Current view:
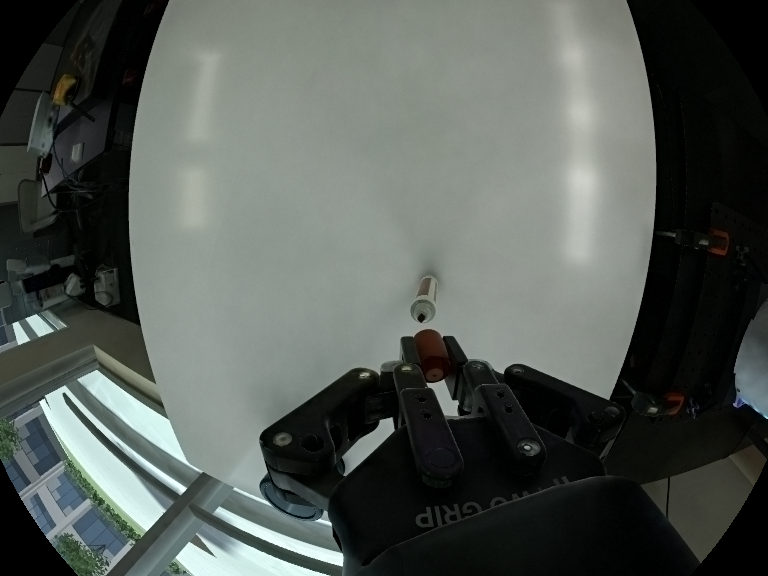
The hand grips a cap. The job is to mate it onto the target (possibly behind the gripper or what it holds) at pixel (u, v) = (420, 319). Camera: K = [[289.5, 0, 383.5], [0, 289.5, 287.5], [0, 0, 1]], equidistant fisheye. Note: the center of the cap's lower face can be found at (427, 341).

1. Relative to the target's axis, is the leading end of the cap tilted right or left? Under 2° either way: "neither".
Left

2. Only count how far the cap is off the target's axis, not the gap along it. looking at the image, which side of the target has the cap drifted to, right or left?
right

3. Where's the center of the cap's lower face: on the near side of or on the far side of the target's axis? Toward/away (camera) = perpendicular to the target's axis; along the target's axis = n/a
Far side

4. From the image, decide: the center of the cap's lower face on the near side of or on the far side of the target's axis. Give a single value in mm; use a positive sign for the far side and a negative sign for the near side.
7

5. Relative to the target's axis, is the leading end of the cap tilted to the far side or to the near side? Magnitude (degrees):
Near side, 9°
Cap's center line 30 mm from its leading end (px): (434, 374)
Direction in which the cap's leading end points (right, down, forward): [0.00, -0.41, 0.91]
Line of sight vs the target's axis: 20°
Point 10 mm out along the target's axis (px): (419, 325)
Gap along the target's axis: 18 mm
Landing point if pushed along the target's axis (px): (428, 330)
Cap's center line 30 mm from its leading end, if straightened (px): (423, 365)
